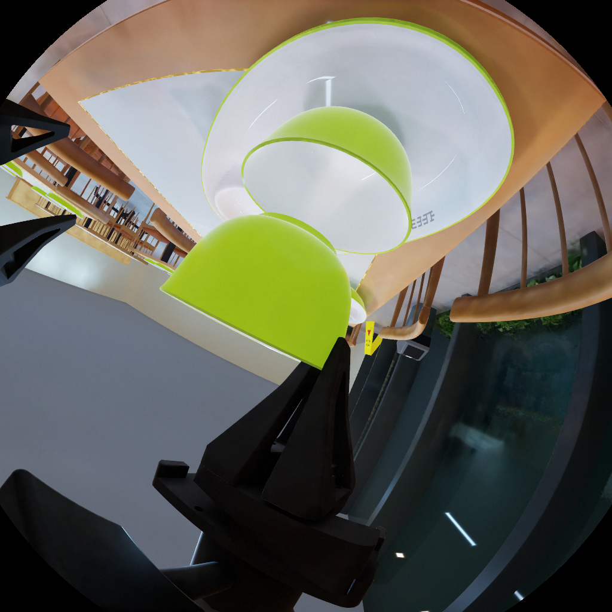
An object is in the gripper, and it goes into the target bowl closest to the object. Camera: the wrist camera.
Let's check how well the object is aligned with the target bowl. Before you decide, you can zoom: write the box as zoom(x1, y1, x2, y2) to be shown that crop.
zoom(190, 120, 520, 450)
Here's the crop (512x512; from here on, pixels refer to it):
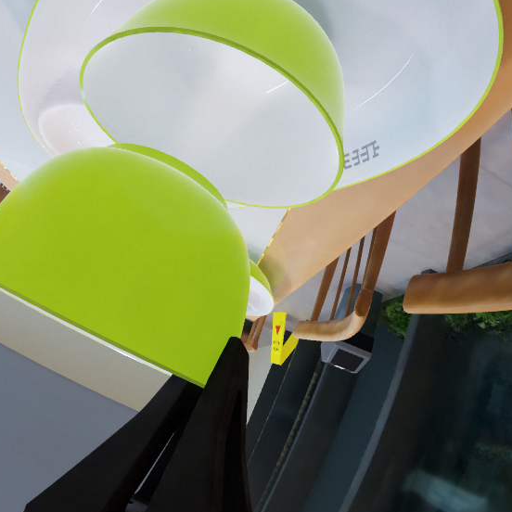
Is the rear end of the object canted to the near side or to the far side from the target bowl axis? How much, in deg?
4° to the near side
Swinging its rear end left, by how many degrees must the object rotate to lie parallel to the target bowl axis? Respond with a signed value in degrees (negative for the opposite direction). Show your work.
Leading end at (160,190)
50 mm back along its center line: (105,297)
If it were straight, that would be at (110,300)
The difference has a component of 5.7 px left
At about 2.58 px/mm, that's 5.7 / 2.58 = 2.2 mm
Its rear end leans asin(2.2 / 50) = 3° that way, so its leading end points right
Answer: -3
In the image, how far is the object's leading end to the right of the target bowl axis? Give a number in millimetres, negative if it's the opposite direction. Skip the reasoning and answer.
-6.3
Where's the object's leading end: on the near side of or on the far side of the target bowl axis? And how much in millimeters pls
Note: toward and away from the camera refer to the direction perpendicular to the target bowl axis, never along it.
13.4 mm to the far side
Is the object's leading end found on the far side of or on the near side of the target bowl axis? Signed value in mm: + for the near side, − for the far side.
-13.4
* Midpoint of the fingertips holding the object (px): (229,341)
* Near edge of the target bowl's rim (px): (248,54)
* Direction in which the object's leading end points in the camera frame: [0.41, -0.88, 0.22]
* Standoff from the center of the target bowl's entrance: 24.4 mm
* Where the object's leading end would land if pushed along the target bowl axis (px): (183,143)
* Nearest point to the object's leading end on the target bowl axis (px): (180,185)
